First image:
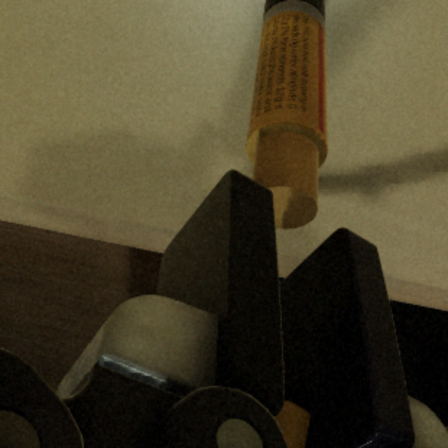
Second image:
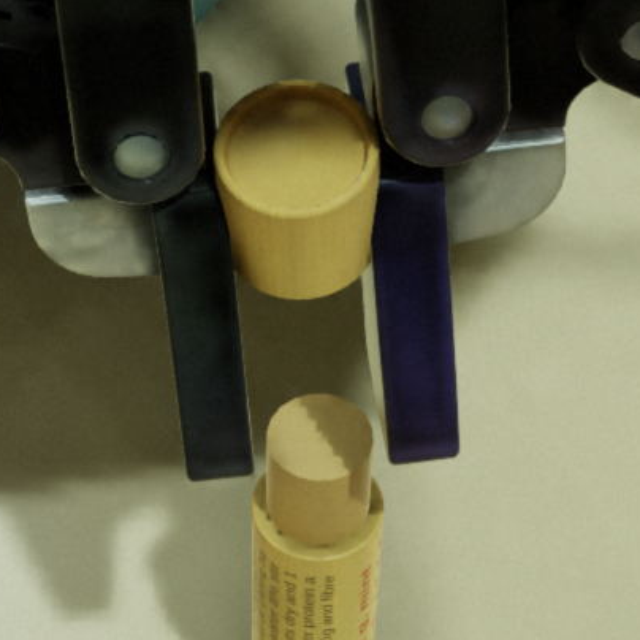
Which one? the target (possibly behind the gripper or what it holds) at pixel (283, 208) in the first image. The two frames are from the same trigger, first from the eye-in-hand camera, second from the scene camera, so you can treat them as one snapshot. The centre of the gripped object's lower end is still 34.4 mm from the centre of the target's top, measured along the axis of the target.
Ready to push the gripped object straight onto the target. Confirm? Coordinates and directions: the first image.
Not yet. Swing the gripped object's back end 7 deg to the right and 4 deg toward the viewer, pivoting on its leading end. Move the gripped object 2.0 mm to the right and 1.7 mm away from the viewer. Then slide it straight on.
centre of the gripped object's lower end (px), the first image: x=254, y=404
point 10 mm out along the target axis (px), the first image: x=279, y=259
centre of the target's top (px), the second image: x=320, y=436
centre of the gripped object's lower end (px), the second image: x=300, y=233
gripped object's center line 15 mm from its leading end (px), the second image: x=295, y=147
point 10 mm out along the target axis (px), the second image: x=322, y=382
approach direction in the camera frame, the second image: [0.05, 0.59, 0.81]
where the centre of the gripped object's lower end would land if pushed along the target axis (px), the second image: x=296, y=436
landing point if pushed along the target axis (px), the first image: x=271, y=201
